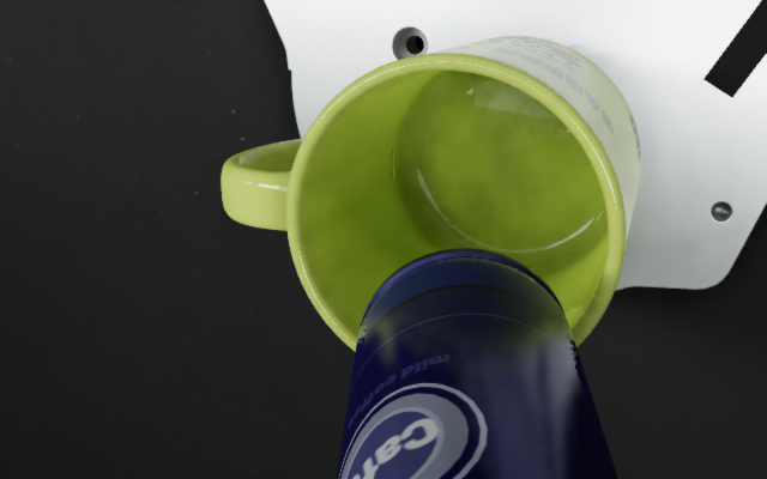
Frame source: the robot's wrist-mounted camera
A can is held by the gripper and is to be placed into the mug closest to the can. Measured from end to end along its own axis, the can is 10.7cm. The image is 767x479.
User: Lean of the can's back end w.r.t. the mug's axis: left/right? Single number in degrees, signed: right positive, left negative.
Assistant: +16
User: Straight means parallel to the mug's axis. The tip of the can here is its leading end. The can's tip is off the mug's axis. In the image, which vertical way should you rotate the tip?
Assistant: Down
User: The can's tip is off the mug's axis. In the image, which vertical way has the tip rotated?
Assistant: Up
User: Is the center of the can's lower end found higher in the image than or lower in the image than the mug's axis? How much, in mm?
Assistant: Lower, 24.4 mm
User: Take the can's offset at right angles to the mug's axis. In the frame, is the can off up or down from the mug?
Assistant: down
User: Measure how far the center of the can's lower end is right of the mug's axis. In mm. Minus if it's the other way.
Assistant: +7.9
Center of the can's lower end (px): [463, 344]
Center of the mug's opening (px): [444, 231]
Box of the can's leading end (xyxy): [359, 247, 568, 433]
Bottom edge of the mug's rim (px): [441, 380]
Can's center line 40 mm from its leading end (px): [470, 439]
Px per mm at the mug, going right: 4.0
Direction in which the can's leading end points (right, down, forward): [0.04, -0.37, 0.93]
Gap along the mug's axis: 10.7 mm
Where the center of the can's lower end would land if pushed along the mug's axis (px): [473, 328]
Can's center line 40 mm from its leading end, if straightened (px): [416, 417]
